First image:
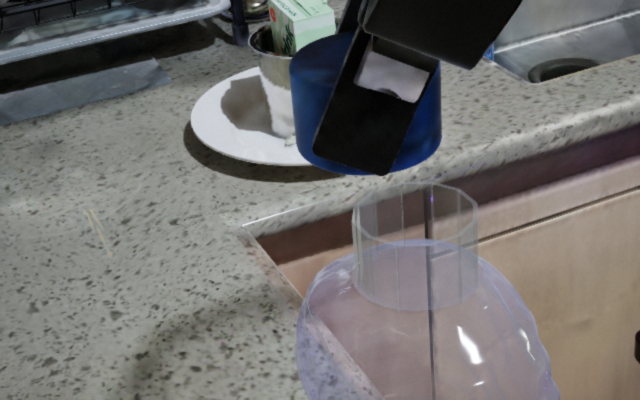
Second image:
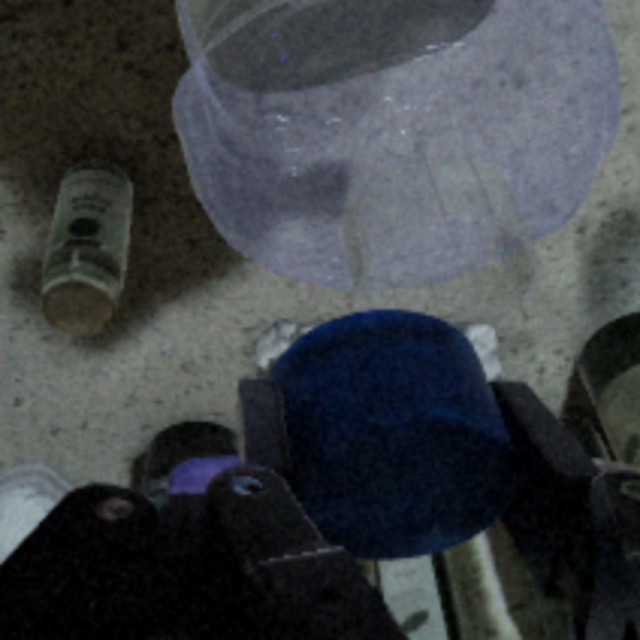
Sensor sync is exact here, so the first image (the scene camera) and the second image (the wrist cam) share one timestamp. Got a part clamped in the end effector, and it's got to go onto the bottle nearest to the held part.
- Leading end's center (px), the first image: [369, 142]
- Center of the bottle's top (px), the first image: [414, 212]
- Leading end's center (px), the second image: [370, 382]
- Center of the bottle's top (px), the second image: [447, 285]
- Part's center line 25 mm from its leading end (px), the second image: [396, 491]
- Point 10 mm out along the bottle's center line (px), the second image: [458, 321]
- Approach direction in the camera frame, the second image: [0.02, -0.67, 0.74]
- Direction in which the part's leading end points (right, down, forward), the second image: [-0.01, -0.67, 0.75]
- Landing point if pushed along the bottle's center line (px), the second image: [360, 328]
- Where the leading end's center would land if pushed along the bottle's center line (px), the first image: [371, 186]
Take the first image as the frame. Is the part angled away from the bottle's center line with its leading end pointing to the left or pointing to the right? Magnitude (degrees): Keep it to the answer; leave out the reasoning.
0 degrees
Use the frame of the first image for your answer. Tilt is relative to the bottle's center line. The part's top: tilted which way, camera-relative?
Toward the camera.
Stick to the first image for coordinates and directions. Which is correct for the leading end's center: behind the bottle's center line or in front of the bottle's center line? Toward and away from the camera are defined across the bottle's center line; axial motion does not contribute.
Behind
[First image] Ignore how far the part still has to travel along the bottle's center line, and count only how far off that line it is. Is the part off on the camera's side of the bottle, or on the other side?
the other side
